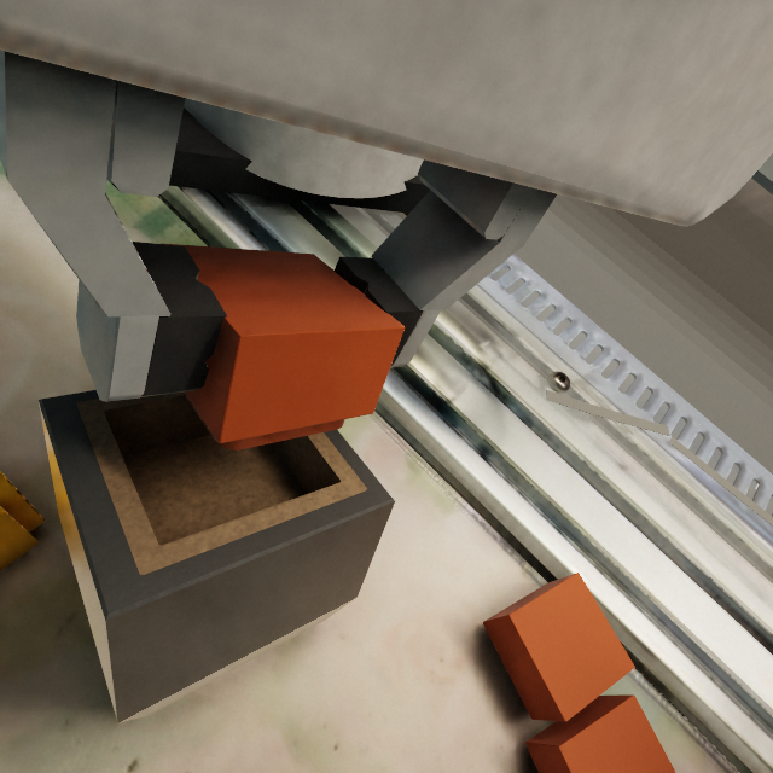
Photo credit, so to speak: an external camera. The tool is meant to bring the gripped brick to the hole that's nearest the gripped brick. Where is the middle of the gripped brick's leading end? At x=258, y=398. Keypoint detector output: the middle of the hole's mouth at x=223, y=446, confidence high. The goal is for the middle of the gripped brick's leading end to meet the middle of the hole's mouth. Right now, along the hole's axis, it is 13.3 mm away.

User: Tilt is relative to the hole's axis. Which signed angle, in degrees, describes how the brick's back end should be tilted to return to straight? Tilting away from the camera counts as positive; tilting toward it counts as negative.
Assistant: -4.8°
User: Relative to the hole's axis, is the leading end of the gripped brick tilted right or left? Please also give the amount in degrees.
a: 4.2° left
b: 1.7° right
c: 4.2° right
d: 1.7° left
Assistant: a
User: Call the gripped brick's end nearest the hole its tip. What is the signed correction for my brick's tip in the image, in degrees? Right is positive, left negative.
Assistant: 4.2°
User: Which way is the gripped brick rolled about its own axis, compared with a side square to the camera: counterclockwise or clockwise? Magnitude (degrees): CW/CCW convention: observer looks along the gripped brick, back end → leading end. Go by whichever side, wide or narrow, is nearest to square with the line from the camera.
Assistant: counterclockwise, 33.8°
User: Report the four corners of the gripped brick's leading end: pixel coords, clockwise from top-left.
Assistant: x=166, y=368, x=284, y=357, x=349, y=428, x=222, y=455
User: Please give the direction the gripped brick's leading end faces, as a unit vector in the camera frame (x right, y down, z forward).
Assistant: [-0.31, 0.82, 0.48]
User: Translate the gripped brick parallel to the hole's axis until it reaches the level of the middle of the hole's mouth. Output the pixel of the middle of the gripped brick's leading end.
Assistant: x=252, y=447
